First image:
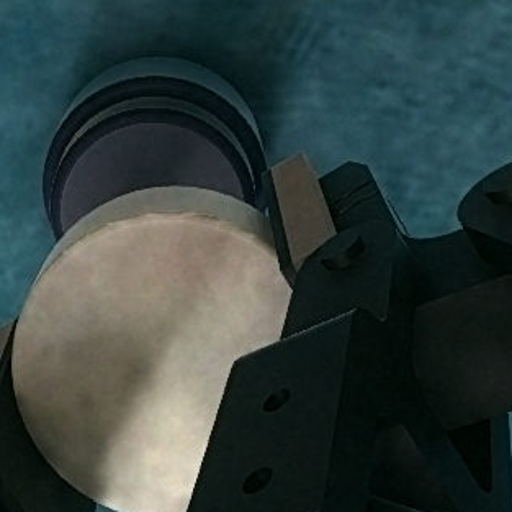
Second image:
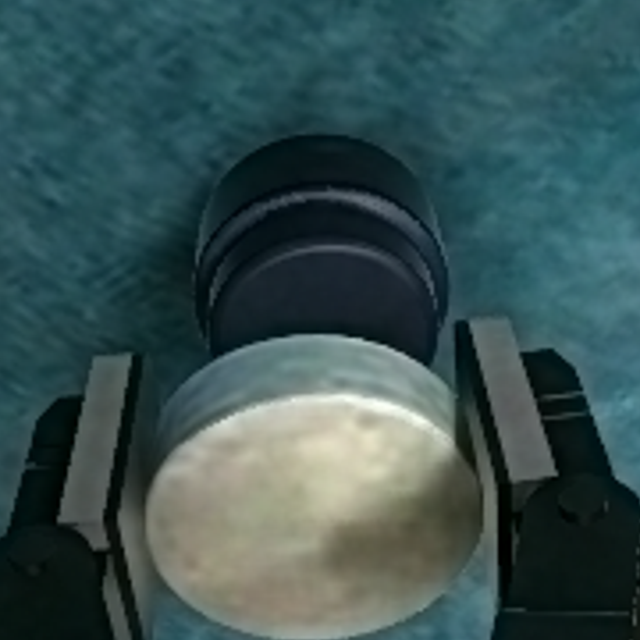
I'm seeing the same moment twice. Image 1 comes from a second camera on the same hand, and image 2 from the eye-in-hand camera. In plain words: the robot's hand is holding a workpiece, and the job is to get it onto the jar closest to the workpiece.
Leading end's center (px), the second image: [310, 462]
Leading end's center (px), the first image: [177, 330]
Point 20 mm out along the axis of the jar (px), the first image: [147, 258]
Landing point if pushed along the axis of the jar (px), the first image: [180, 235]

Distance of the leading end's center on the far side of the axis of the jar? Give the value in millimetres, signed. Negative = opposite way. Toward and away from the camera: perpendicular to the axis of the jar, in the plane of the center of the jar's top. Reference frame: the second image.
-5.6

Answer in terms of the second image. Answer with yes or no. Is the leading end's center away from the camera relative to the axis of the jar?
No
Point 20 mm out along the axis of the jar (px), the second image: [327, 422]
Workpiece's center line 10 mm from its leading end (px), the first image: [172, 362]
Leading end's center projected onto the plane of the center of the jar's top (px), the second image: [306, 311]

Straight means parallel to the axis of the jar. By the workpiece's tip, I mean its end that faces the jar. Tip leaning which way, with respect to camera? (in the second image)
Toward the camera.
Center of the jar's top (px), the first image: [152, 212]
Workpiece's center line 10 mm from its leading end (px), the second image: [313, 516]
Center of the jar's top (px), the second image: [323, 342]

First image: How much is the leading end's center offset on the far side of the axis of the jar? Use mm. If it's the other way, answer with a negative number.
3.5

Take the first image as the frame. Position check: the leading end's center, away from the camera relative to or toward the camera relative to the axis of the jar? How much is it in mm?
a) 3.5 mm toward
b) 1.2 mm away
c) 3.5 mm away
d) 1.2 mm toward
c
